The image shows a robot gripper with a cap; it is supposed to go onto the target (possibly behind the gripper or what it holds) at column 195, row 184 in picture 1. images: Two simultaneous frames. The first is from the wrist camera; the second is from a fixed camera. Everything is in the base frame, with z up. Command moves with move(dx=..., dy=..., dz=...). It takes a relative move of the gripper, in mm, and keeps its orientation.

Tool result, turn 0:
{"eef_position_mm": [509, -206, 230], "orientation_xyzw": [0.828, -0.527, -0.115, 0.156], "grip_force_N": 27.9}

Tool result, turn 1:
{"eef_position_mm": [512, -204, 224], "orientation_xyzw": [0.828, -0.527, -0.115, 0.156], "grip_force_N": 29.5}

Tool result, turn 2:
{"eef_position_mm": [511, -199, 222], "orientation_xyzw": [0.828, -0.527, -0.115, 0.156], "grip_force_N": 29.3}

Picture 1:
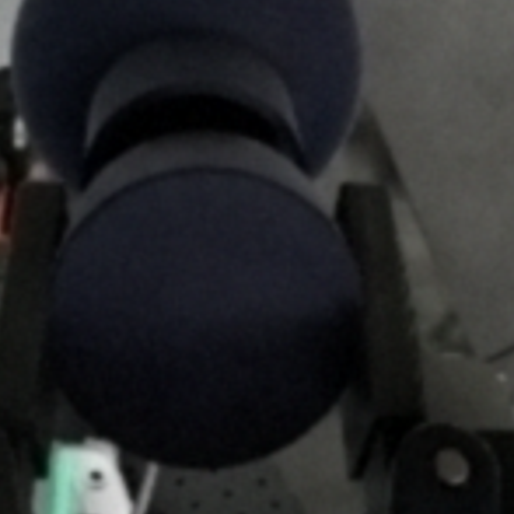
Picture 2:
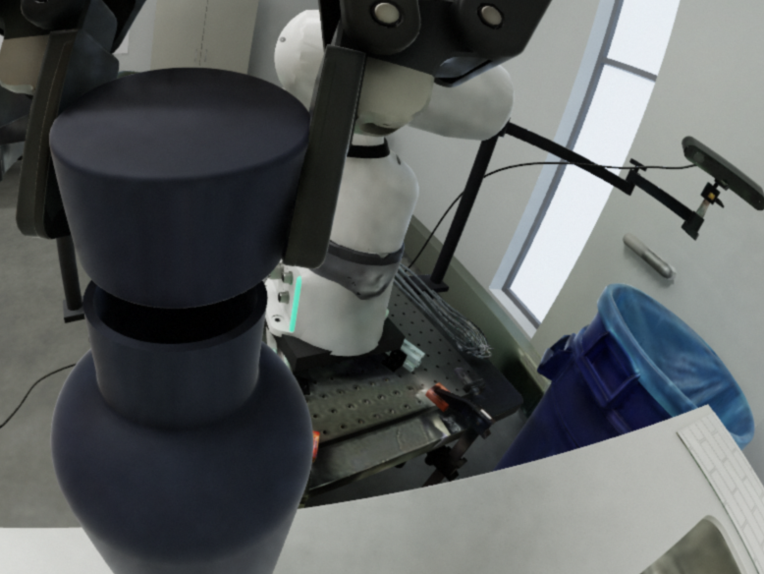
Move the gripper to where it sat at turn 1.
move(dx=1, dy=-5, dz=2)
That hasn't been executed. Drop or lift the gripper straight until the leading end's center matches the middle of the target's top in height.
move(dx=0, dy=0, dz=-9)
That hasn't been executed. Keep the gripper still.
move(dx=0, dy=0, dz=0)
